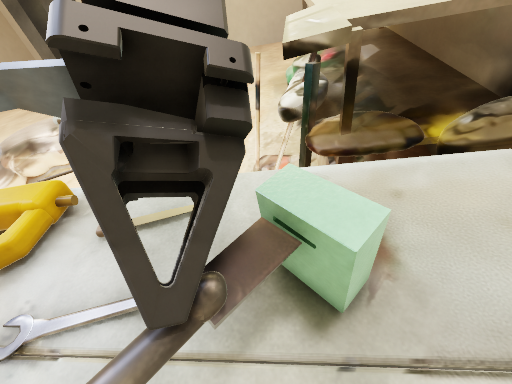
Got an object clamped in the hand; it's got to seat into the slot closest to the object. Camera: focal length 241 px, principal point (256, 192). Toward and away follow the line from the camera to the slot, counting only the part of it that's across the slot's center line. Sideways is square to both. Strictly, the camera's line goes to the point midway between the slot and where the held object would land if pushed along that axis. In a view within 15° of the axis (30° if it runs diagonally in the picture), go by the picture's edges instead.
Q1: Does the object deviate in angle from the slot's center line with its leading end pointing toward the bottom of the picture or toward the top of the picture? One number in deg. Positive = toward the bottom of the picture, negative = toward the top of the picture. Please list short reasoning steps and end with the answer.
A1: Leading end at (280, 229)
50 mm back along its center line: (214, 293)
If it were straight, that would be at (212, 292)
The difference has a component of 2.5 px toward the bottom of the picture
At about 2.08 px/mm, that's 2.5 / 2.08 = 1.2 mm
Its tail end leans asin(1.2 / 50) = 1° that way, so its leading end points toward the top of the picture
Answer: -1

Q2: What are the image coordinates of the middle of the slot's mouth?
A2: (292, 231)

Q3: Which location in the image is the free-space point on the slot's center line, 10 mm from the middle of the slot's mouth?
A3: (281, 242)

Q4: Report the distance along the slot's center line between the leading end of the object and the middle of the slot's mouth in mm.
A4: 5.6 mm

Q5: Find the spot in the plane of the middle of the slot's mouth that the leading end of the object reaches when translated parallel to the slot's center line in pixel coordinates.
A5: (287, 223)

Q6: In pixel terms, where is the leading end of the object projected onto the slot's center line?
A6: (286, 237)

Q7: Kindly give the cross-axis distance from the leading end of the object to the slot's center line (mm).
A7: 5.9
